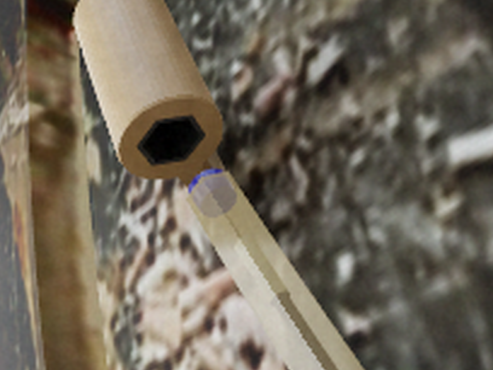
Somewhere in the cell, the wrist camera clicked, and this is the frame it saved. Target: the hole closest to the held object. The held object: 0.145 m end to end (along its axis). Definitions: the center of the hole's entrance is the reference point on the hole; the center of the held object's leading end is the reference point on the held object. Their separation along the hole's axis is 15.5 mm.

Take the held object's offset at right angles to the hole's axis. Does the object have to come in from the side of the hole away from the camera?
No

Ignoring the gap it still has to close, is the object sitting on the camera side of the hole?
Yes

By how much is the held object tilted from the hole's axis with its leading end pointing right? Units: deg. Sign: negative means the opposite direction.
-5.2

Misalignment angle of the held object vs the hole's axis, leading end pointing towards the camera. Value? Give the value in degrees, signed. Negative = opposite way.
-3.9

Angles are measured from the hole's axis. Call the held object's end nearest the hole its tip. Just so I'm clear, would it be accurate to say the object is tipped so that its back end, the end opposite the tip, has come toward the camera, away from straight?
Yes

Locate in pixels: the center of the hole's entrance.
(171, 140)

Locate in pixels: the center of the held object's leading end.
(207, 183)

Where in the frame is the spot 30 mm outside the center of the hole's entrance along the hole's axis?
(240, 294)

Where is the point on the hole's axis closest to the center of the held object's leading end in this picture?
(203, 214)

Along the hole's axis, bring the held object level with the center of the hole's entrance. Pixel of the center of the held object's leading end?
(173, 109)

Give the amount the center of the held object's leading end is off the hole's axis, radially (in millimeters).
6.4

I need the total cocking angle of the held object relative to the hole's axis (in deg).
6.5
